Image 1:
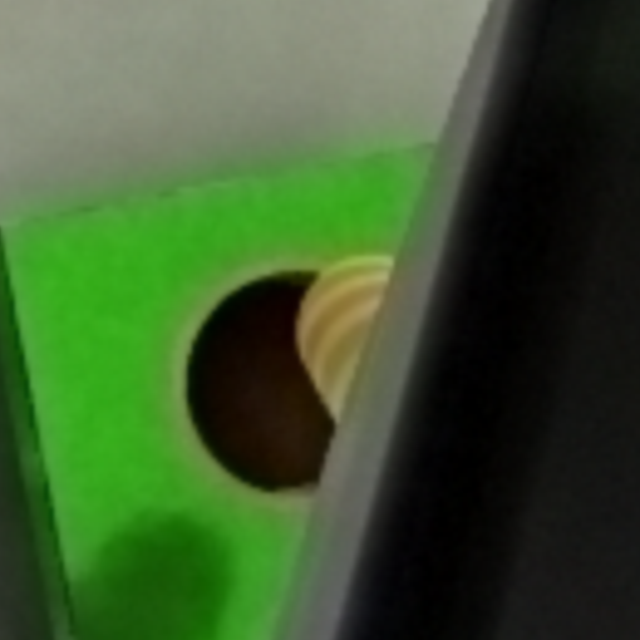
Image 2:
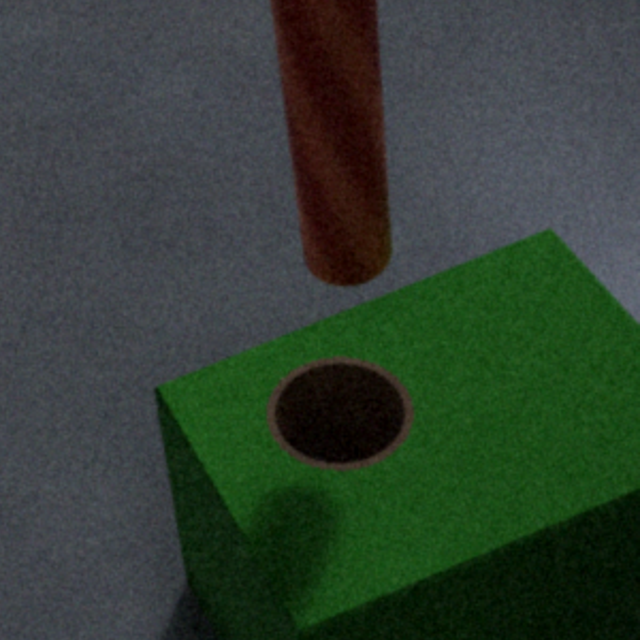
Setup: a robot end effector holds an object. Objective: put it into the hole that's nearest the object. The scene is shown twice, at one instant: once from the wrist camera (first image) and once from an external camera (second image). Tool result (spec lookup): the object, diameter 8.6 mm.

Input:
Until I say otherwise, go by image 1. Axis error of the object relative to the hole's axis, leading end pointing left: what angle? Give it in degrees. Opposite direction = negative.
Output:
-3.8
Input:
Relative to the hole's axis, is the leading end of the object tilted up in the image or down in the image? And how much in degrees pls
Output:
4.0° up
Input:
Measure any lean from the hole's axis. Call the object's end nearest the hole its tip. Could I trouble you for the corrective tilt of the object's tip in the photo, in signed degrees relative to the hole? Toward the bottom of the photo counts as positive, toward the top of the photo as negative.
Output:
+4.0°
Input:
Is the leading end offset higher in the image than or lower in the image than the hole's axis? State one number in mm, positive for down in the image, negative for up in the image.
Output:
-2.8
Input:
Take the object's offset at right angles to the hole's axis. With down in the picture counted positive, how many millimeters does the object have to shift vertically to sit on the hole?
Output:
2.8 mm
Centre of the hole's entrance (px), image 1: (297, 383)
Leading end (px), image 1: (373, 330)
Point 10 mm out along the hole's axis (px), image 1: (314, 382)
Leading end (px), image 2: (347, 254)
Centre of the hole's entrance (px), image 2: (339, 412)
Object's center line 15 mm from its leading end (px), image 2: (338, 155)
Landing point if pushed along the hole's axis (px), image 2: (350, 388)
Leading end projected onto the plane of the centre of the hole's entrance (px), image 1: (332, 337)
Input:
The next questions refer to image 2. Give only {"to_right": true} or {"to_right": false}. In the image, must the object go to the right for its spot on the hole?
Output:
{"to_right": false}
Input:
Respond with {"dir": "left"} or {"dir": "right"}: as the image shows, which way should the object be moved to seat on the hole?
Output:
{"dir": "left"}
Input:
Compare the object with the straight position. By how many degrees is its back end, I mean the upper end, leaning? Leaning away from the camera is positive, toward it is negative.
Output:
-4.9°
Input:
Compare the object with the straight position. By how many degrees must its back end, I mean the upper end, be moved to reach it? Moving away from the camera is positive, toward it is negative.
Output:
+4.9°
